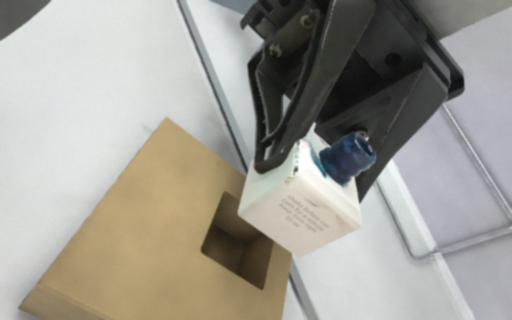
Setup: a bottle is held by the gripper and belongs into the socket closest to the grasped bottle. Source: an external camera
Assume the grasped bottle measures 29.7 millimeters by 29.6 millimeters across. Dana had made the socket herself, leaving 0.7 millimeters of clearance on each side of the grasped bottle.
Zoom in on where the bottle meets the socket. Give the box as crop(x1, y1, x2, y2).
crop(100, 30, 390, 320)
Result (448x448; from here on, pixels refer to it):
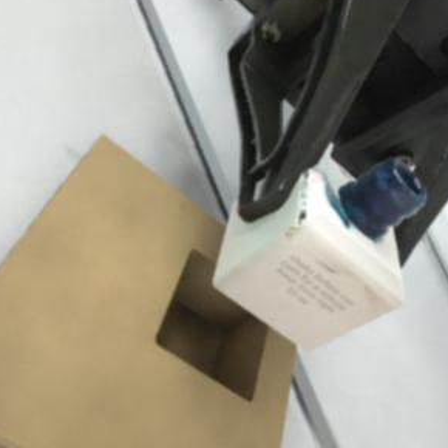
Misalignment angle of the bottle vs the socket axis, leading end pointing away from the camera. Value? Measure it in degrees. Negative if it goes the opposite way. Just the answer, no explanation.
-5
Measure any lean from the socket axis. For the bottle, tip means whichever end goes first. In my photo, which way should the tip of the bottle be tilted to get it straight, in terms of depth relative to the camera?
Away from the camera
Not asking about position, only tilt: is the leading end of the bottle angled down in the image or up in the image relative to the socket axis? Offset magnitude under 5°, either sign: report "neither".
neither
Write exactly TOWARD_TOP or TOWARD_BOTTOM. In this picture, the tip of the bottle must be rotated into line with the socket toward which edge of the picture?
TOWARD_TOP
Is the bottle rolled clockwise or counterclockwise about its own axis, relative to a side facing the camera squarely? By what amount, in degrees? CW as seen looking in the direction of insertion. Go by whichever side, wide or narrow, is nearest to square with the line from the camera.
32° counterclockwise
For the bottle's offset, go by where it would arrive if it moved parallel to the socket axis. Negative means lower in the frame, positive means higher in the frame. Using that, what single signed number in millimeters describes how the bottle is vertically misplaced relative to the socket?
+4 mm
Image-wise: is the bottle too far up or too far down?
Too far up
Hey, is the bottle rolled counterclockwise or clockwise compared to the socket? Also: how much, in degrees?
0°
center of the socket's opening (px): (220, 321)
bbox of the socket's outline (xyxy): [153, 246, 273, 404]
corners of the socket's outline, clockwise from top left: (192, 246), (273, 305), (252, 404), (153, 342)
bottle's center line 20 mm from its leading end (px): (329, 233)
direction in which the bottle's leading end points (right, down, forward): [-0.65, 0.54, 0.53]
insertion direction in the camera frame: [-0.63, 0.47, 0.62]
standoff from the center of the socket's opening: 22 mm
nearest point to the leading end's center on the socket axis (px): (274, 292)
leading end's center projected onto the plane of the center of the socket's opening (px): (214, 305)
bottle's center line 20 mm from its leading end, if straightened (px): (328, 239)
